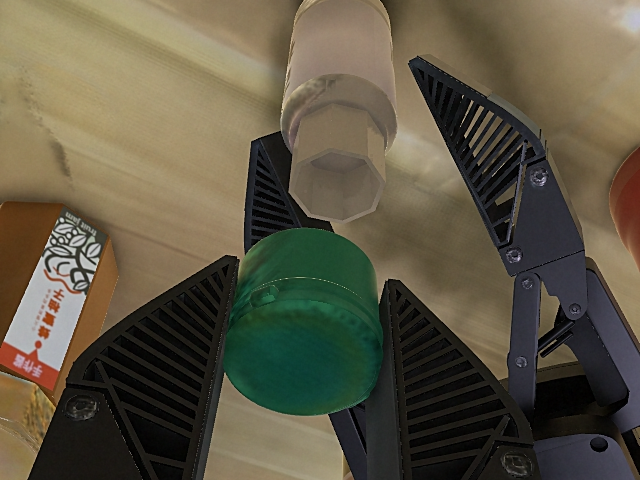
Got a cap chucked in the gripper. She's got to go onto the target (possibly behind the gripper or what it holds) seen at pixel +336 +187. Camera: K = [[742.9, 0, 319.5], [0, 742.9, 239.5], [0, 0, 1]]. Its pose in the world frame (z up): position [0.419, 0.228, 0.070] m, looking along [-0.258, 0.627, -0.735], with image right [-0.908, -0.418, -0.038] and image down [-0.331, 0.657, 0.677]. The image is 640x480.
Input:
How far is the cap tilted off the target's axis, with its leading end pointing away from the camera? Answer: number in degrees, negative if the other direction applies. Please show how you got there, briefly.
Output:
If it were straight, the cap would be seen about 46° from end-on
It's seen about 40° from end-on
Its rear end leans 46 - 40 = 6° toward the camera, so its leading end points away from the camera
=> 6
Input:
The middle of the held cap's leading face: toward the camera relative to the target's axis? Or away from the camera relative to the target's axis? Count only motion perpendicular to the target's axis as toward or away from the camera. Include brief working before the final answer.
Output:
Leading end at (307, 284), target at (336, 187)
Gap along the axis ≈ 44.7 mm
Pushed straight on, it lands at (315, 169)
Its miss has a component of 17.3 px toward the camera
Scale that way ≈ 2.79 px/mm
Offset = 17.3 / 2.79 = 6.2 mm
=> Toward
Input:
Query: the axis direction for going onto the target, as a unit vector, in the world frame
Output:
[0.00, 0.00, -1.00]
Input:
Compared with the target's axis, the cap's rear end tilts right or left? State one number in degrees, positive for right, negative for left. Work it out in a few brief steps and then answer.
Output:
Leading end at (307, 284)
20 mm back along its center line: (303, 343)
If it were straight, that would be at (302, 351)
The difference has a component of 0.4 px right
At about 4.64 px/mm, that's 0.4 / 4.64 = 0.1 mm
Its rear end leans asin(0.1 / 20) = 0° that way
=> 0
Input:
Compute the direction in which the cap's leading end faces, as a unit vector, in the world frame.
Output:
[-0.04, 0.11, -0.99]
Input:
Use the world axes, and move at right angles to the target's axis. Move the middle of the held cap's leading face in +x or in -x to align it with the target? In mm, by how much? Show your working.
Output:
Move right ≈ 6.4 mm, along [-0.92, -0.39, 0.00]
Move away from the camera ≈ 6.2 mm, along [-0.39, 0.92, 0.00]
x: 6.4 × -0.92 + 6.2 × -0.39 = -8.3 mm
=> -x, 8.3 mm
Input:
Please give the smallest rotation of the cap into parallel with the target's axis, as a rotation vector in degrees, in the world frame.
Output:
[-6, -2, 0]
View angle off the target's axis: 39°
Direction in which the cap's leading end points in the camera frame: [0.03, -0.59, 0.81]
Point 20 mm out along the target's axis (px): (335, 234)
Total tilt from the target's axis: 7°
